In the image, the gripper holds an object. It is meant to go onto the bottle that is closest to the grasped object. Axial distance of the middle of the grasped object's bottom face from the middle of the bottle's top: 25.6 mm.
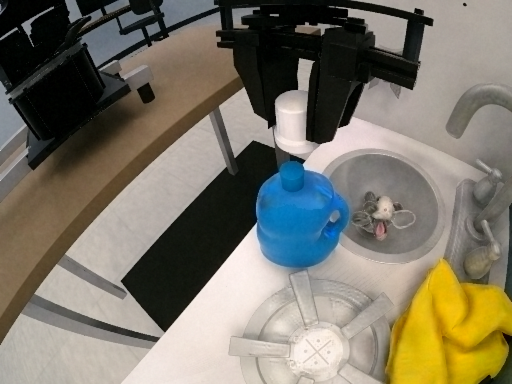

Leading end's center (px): (299, 137)
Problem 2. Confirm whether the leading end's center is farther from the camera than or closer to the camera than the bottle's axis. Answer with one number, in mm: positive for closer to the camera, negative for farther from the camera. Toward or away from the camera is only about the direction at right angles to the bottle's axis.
1
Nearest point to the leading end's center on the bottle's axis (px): (289, 137)
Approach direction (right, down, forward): [0.16, 0.61, 0.78]
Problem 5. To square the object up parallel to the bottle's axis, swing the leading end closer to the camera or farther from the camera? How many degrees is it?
Closer, 2°
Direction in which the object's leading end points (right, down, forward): [0.18, 0.58, 0.79]
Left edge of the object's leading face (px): (275, 139)
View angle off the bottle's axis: 43°
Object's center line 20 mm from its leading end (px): (296, 105)
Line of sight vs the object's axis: 49°
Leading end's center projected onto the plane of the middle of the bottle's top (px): (300, 170)
